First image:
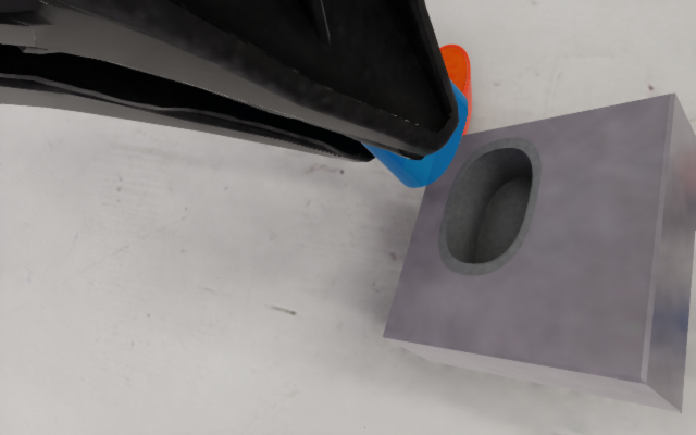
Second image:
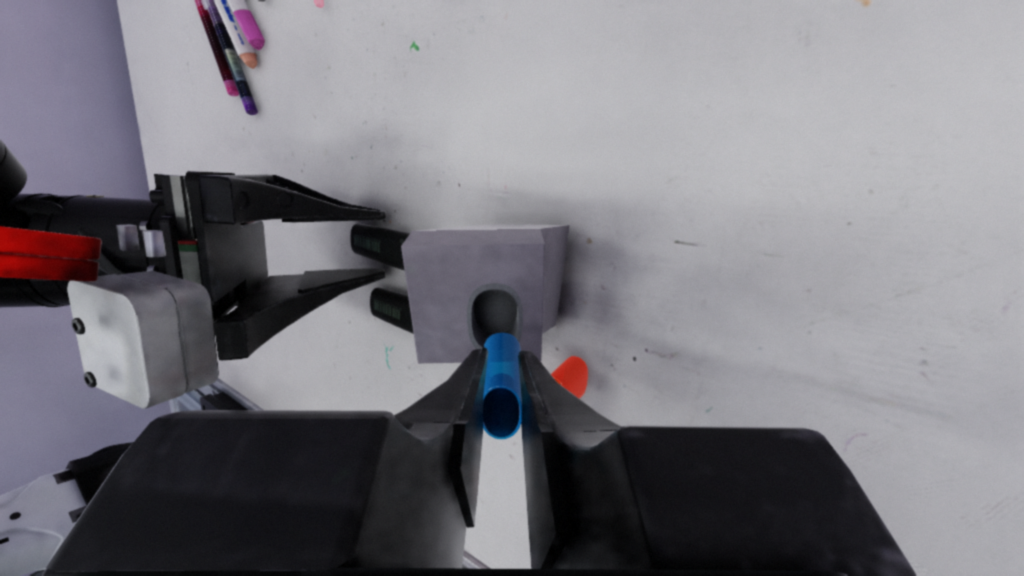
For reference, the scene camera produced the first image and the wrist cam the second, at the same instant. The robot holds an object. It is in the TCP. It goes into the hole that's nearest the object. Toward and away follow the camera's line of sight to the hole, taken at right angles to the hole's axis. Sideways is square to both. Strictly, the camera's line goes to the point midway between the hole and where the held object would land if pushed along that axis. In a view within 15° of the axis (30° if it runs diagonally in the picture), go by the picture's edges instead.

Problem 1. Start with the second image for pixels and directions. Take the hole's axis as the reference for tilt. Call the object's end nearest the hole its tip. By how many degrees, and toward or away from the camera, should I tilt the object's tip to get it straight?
2 degrees, away from the camera.
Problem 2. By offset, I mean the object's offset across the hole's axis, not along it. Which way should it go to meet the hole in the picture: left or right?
Left
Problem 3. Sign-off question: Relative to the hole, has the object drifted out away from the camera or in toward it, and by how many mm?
Out away from the camera, 5.6 mm
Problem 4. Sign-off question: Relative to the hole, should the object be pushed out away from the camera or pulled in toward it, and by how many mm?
In toward the camera, 5.6 mm
